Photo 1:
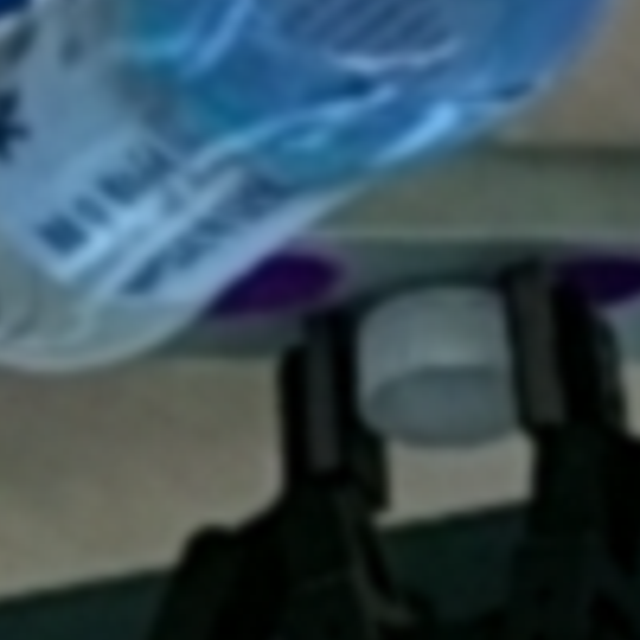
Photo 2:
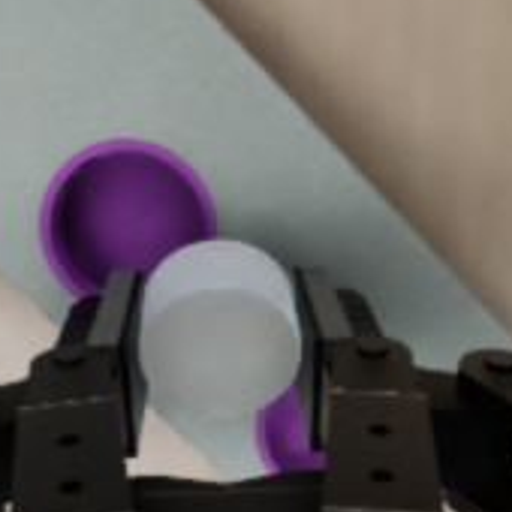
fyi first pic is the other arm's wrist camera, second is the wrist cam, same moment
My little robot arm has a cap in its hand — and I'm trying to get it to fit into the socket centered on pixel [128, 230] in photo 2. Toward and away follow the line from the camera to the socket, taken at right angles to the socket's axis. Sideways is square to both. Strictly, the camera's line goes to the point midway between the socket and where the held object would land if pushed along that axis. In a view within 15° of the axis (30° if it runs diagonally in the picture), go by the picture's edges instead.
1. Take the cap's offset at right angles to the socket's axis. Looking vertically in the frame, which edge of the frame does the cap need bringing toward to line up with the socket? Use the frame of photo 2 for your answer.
The top edge
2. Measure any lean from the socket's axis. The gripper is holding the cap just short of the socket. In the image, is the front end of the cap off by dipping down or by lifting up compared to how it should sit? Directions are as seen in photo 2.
up
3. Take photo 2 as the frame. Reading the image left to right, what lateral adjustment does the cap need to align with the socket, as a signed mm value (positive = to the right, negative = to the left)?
-19 mm
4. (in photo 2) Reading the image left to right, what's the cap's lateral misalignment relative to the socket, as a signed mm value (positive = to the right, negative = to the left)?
+19 mm
